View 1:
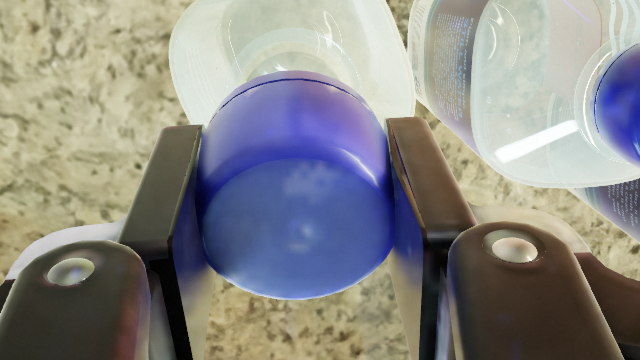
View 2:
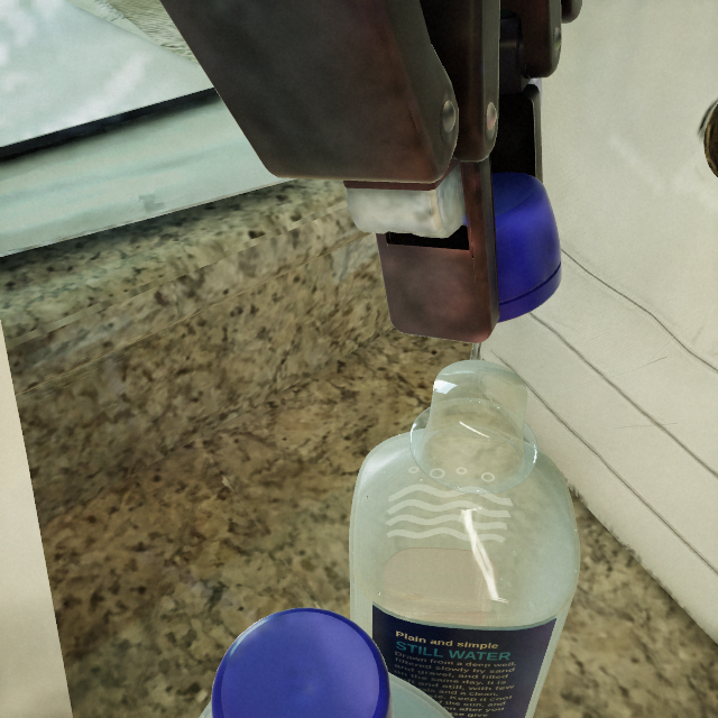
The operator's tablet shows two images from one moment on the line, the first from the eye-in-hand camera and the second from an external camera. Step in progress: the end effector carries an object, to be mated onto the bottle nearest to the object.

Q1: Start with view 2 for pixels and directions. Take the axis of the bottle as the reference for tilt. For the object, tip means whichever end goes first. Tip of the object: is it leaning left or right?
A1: Right.

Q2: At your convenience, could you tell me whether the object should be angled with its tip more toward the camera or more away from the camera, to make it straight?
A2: Away
